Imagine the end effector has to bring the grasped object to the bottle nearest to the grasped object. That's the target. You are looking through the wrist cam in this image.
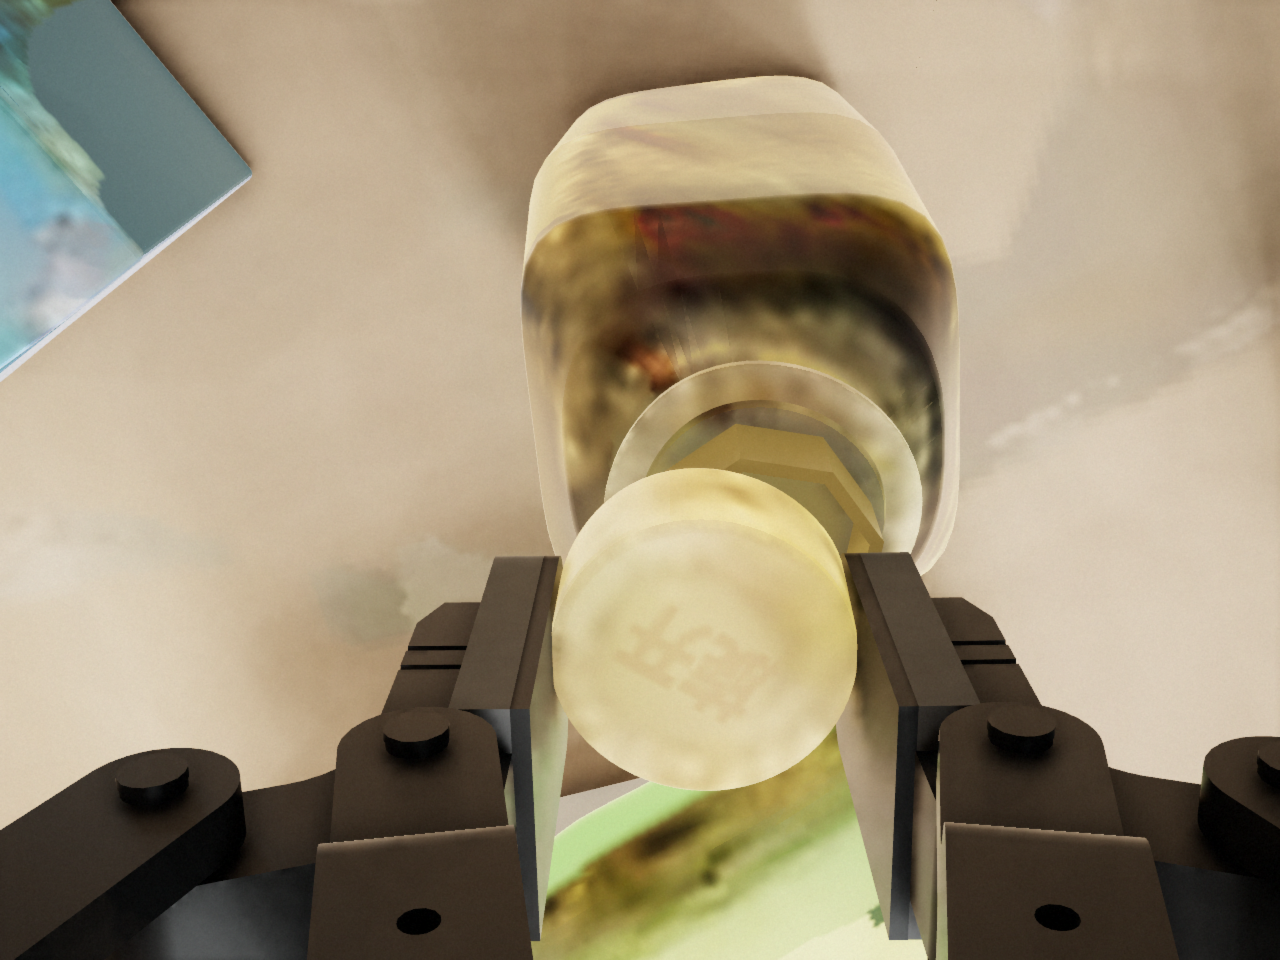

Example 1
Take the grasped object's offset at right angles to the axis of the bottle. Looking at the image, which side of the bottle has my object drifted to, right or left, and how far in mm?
Left, 7 mm
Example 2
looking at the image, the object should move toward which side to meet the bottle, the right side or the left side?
the right side
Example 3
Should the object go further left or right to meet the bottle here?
right
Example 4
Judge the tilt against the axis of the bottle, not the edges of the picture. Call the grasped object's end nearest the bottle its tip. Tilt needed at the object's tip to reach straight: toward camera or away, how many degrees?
Toward, 3.7°
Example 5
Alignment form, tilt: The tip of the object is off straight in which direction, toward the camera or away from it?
The tip is off straight by 3.7° away from the camera.
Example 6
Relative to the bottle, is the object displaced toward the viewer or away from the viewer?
Away from the viewer
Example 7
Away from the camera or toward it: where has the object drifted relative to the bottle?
Away from it
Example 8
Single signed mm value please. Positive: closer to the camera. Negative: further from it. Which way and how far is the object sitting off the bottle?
-2
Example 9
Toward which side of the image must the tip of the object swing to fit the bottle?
Right
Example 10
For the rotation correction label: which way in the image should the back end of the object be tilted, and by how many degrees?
Left, 2.0°
